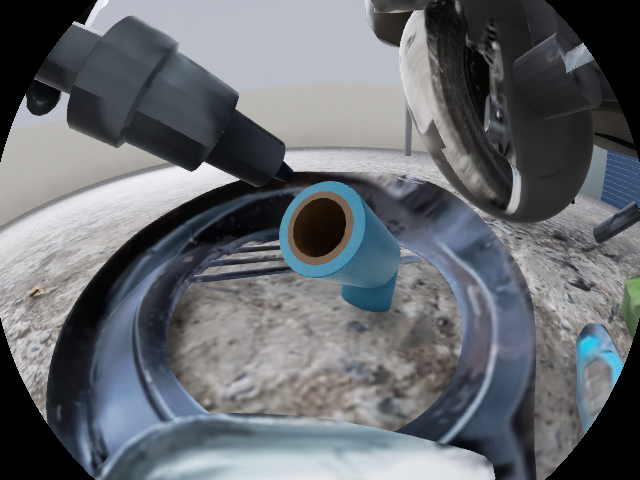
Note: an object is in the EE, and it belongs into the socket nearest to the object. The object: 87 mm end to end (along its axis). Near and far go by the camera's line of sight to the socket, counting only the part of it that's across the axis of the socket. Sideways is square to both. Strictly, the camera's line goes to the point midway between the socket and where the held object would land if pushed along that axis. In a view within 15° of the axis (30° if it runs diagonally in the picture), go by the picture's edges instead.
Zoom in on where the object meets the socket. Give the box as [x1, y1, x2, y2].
[130, 20, 500, 390]
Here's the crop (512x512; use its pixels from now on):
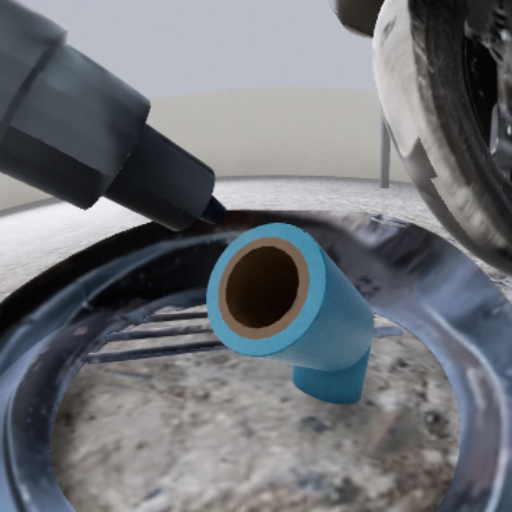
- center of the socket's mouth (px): (259, 285)
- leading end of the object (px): (218, 215)
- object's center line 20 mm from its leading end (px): (131, 161)
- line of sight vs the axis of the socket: 36°
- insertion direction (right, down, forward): [0.50, 0.25, 0.83]
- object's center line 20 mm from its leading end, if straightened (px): (137, 156)
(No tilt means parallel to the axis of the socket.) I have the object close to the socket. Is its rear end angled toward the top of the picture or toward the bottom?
Bottom
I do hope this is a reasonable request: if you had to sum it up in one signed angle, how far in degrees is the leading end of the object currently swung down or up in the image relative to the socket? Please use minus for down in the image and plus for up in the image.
+3°
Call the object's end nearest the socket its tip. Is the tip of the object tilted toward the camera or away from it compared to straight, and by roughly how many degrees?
Toward the camera, 3°
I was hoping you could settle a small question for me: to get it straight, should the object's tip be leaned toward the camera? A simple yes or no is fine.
No
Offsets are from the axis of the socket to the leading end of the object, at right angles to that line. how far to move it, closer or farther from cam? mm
farther, 3.9 mm
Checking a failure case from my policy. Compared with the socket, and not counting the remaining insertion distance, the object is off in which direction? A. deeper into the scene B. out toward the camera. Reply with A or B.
B
